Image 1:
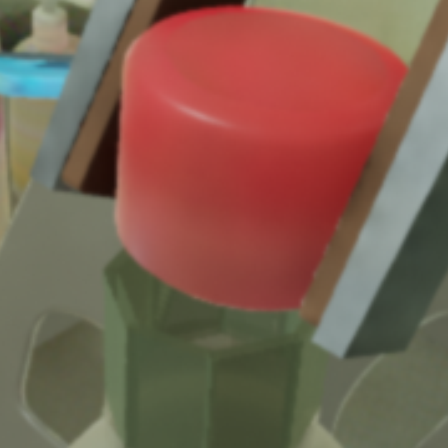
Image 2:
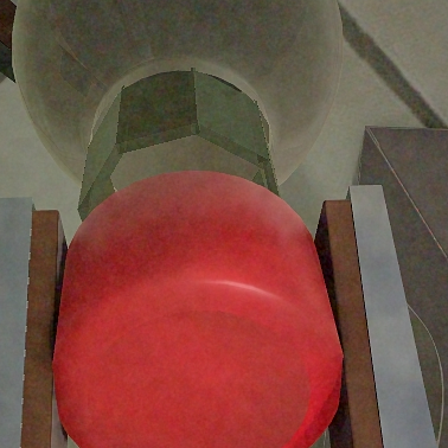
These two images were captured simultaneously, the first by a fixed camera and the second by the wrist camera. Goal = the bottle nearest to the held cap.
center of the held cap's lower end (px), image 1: [254, 236]
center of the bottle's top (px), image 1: [222, 276]
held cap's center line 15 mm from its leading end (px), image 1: [269, 123]
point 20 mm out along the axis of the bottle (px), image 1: [234, 127]
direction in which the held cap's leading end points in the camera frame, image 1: [-0.17, 0.85, 0.50]
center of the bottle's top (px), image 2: [184, 221]
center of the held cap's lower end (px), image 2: [191, 272]
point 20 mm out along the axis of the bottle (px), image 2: [185, 311]
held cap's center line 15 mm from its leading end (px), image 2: [196, 350]
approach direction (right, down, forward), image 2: [-0.02, -0.47, 0.88]
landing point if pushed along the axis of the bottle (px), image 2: [191, 265]
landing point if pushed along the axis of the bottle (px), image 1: [253, 248]
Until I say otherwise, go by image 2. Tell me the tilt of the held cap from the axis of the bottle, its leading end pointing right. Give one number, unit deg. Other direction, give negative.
-1
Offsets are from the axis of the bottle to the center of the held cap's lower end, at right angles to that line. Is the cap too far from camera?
Yes
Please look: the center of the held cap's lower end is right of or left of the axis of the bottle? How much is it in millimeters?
0.8 mm right
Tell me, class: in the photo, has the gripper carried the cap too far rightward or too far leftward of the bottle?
It has carried it too far rightward.
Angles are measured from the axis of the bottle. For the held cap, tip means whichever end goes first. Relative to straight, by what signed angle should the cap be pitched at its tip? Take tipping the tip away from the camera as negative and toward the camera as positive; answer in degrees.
-4°
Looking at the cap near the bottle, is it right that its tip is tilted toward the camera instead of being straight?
Yes
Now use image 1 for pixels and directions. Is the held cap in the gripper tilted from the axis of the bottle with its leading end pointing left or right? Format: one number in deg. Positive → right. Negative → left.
-1
